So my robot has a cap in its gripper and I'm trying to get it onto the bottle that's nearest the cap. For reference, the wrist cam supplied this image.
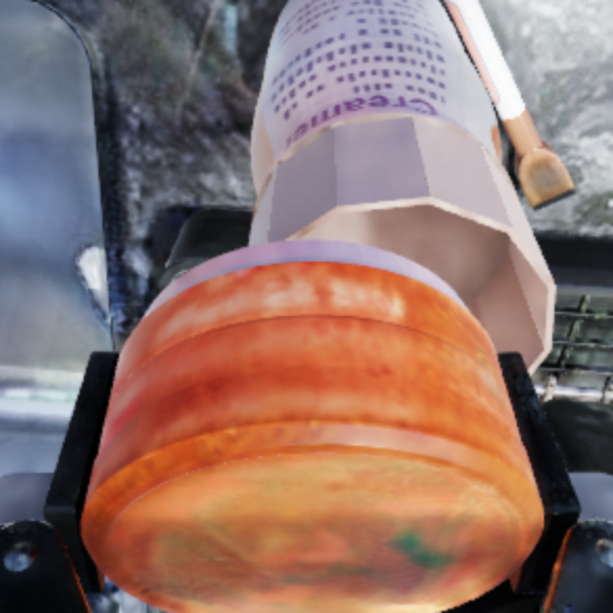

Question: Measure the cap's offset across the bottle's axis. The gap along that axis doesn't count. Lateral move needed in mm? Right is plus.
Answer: 18.0 mm
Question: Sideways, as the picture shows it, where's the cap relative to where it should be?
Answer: Too far left
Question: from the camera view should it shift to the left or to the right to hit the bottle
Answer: to the right
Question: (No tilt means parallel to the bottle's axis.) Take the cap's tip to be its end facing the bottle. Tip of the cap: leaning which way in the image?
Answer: Left
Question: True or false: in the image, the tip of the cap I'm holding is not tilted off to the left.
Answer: False
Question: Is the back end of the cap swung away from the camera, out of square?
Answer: Yes
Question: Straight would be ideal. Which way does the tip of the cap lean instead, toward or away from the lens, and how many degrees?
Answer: Toward the lens, 10.3°
